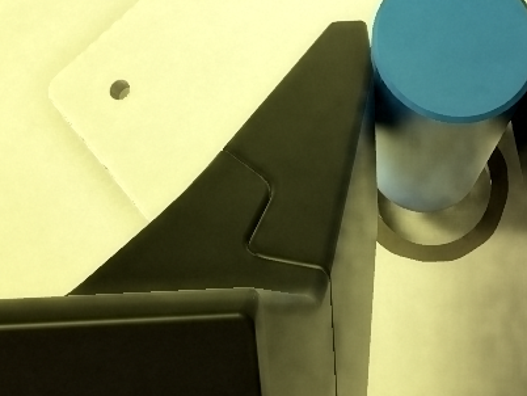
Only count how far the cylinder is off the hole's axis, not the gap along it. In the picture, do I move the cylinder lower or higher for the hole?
Move it lower in the picture.

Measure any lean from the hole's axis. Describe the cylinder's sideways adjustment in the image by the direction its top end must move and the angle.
Left, 8°

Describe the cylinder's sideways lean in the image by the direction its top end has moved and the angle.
Right, 8°

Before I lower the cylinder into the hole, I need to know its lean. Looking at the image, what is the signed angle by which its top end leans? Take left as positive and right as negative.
-8°
